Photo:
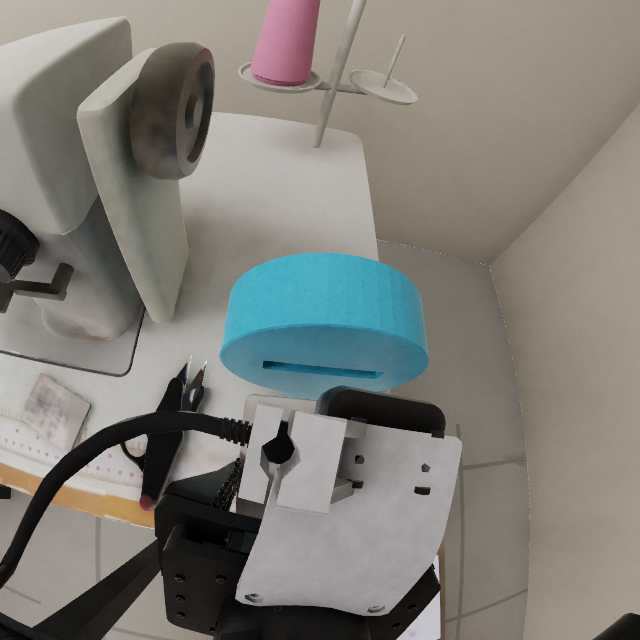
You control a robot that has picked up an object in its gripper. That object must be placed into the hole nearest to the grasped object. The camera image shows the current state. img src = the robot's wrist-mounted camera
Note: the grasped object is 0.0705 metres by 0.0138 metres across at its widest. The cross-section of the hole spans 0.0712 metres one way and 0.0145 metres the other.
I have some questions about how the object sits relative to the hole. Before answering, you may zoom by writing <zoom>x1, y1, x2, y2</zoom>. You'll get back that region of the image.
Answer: <zoom>190, 270, 420, 500</zoom>
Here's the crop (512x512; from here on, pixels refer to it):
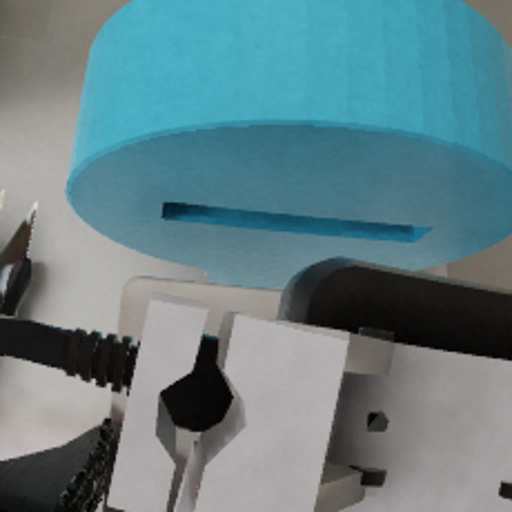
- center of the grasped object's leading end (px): x=250, y=288
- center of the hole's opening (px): x=297, y=224
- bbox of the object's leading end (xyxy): [128, 273, 374, 298]
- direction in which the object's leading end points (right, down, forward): [0.07, -0.95, 0.30]
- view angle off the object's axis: 86.8 degrees
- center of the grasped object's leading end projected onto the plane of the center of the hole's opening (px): x=252, y=241
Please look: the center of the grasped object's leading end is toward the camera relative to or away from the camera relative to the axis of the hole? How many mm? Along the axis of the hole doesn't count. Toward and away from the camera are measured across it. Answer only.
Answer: away, 17 mm
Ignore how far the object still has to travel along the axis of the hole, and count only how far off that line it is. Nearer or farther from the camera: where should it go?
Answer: nearer
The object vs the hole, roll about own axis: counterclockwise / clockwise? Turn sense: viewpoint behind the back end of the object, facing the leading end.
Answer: counterclockwise
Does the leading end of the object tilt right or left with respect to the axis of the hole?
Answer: right
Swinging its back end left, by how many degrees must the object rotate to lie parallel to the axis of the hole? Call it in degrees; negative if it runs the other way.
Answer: -2.1
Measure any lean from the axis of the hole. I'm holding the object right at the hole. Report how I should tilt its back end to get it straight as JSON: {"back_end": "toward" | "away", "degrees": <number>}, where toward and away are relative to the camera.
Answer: {"back_end": "toward", "degrees": 9.8}
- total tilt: 10.1 degrees
